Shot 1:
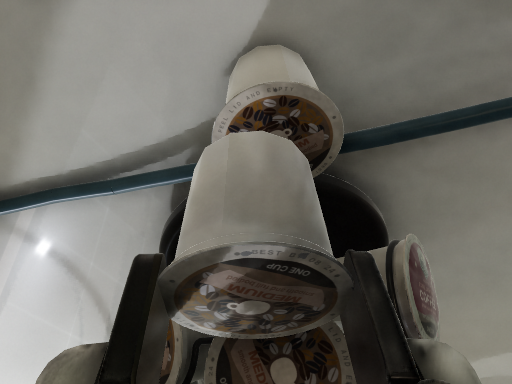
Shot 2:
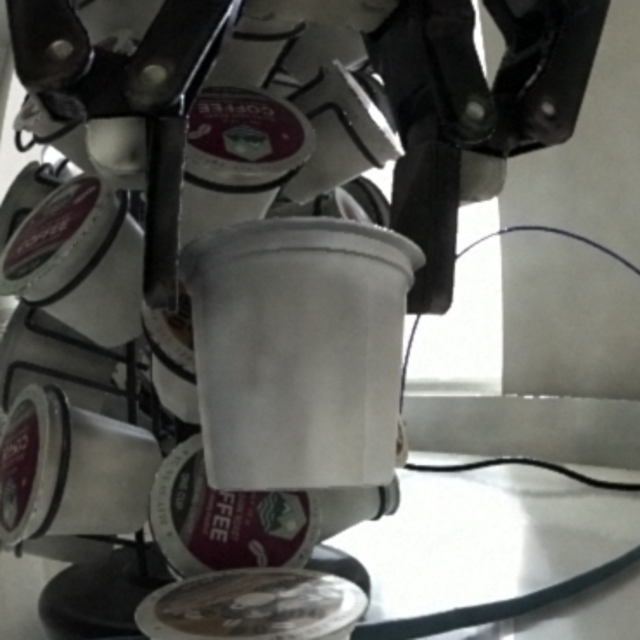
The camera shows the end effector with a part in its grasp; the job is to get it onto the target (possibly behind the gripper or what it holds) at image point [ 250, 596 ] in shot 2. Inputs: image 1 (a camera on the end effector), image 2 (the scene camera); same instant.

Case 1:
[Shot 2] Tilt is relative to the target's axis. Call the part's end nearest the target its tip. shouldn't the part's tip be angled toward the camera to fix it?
no
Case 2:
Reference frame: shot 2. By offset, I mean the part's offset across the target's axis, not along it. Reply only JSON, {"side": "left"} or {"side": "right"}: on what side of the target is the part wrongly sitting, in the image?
{"side": "right"}
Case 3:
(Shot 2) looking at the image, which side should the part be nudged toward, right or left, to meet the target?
left
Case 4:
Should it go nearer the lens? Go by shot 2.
No
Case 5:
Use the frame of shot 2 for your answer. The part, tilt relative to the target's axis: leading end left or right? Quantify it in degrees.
0°
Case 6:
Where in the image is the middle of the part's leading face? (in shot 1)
(252, 172)
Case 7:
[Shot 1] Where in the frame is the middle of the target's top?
(278, 142)
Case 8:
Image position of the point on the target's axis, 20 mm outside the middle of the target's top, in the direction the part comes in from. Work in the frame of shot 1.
(282, 178)
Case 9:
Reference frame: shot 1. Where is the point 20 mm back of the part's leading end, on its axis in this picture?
(253, 221)
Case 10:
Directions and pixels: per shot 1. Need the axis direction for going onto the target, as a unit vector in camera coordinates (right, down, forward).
[-0.04, -0.70, 0.72]
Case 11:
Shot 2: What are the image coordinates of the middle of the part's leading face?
(301, 484)
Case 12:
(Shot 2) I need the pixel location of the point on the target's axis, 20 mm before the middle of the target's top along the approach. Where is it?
(244, 505)
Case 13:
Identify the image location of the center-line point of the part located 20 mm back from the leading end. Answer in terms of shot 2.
(299, 384)
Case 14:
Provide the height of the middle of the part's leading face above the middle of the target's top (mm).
24.4 mm
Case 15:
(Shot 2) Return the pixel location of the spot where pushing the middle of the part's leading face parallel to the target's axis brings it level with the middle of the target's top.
(306, 601)
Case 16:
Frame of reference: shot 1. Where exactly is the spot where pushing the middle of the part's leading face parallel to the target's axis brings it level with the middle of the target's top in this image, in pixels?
(249, 128)
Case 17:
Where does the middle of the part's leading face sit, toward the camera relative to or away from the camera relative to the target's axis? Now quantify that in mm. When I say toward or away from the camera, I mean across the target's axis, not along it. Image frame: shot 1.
toward, 7.8 mm
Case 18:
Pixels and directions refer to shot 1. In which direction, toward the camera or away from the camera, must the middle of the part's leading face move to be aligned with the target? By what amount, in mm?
away, 7.8 mm
